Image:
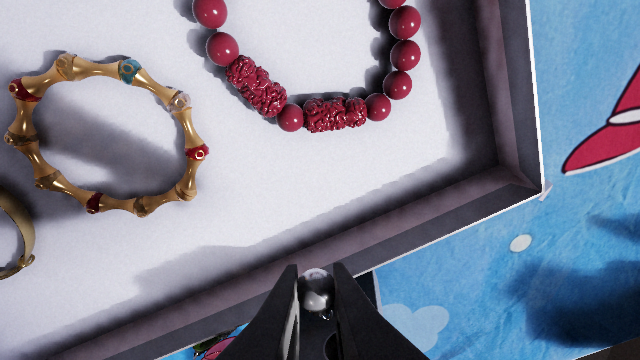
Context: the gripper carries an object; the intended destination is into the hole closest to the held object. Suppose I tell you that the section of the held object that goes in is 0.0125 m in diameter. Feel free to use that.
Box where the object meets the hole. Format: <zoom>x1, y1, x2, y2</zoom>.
<zoom>280, 220, 420, 360</zoom>
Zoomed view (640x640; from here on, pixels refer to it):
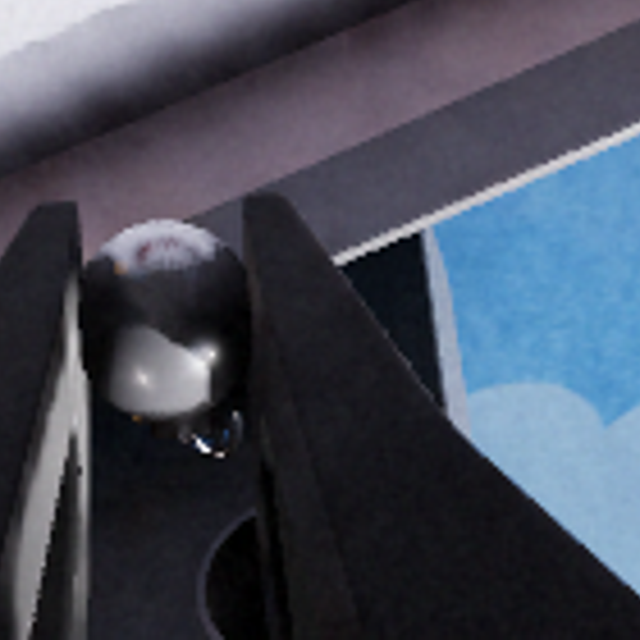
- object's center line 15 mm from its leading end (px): (169, 329)
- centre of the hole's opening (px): (280, 578)

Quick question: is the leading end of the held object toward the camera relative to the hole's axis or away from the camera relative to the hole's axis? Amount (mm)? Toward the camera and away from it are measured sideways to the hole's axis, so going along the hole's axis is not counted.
toward, 9.7 mm

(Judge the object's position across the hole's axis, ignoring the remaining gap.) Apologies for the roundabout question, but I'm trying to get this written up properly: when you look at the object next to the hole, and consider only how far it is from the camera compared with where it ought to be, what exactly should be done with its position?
Move it farther from the camera
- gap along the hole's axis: 28.8 mm
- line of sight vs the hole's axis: 37 degrees
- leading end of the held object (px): (221, 455)
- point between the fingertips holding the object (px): (163, 261)
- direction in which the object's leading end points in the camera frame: [0.26, 0.82, 0.51]

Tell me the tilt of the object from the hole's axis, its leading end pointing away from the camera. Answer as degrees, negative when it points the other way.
4
